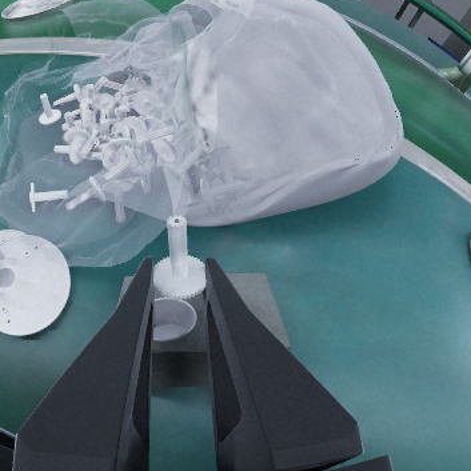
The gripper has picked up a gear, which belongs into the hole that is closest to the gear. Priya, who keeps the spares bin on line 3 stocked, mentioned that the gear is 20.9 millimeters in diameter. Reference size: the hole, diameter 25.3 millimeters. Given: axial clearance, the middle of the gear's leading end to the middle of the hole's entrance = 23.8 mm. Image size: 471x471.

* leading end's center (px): (179, 279)
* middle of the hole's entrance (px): (165, 317)
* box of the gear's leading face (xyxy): [152, 259, 208, 302]
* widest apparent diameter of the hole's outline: 58 px
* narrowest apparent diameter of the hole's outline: 39 px
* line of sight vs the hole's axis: 47°
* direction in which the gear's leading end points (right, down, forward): [-0.02, 0.63, 0.78]
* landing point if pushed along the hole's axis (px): (182, 326)
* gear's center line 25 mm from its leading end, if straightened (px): (177, 217)
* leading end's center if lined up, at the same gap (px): (160, 271)
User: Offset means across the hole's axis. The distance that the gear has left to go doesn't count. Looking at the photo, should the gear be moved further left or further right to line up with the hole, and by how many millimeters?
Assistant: Further left, 7 mm
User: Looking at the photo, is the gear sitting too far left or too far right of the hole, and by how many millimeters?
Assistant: Too far right, 7 mm
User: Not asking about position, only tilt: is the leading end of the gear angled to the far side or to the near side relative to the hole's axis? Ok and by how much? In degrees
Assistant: far side, 13°
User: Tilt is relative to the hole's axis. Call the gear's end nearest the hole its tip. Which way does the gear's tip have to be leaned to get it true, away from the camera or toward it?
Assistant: Toward
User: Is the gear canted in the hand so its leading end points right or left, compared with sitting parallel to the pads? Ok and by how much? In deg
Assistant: right, 4°
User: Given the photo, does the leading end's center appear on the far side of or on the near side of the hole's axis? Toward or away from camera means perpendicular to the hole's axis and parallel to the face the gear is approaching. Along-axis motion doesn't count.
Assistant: near side
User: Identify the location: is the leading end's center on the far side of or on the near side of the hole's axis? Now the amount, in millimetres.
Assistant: near side, 6 mm
